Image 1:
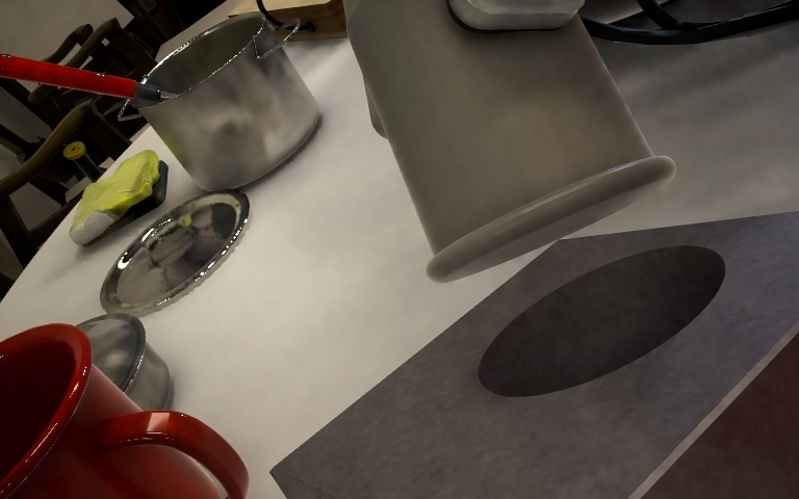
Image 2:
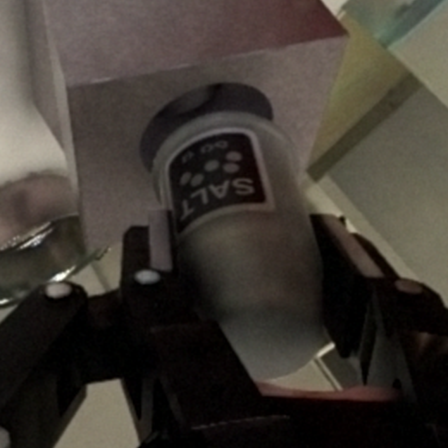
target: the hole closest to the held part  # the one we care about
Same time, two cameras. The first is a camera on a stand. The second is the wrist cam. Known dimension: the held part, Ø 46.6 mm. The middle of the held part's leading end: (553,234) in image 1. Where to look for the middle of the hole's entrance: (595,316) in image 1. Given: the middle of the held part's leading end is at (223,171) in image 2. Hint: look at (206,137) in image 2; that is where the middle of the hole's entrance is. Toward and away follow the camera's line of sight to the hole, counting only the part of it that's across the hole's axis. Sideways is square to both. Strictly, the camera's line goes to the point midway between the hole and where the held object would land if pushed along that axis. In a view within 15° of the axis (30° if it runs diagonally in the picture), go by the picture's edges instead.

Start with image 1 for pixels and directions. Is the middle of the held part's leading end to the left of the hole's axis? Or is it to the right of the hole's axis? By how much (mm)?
Right, 0.5 mm
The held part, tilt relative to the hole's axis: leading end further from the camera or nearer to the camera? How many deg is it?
Nearer, 19°
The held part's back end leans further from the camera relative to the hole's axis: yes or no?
Yes
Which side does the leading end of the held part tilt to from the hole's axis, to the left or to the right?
Left
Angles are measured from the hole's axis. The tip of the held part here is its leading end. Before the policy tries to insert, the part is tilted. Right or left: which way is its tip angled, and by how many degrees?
Left, 4 degrees
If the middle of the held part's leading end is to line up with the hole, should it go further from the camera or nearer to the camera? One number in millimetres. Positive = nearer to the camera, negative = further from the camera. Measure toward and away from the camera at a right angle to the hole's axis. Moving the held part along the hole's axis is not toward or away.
0.2
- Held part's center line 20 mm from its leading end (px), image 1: (507,133)
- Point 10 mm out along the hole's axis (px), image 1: (569,269)
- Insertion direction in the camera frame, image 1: [0.50, 0.85, 0.20]
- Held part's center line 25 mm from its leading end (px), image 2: (234,220)
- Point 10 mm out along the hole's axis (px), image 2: (215,157)
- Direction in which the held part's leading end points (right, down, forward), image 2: [0.06, -0.58, 0.81]
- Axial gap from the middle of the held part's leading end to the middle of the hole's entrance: 16.9 mm
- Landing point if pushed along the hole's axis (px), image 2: (206,136)
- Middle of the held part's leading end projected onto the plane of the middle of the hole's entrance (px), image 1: (597,314)
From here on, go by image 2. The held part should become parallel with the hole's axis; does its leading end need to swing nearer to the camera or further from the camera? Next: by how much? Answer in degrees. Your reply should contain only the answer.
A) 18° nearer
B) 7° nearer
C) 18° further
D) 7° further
A
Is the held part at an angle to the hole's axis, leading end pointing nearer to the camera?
No
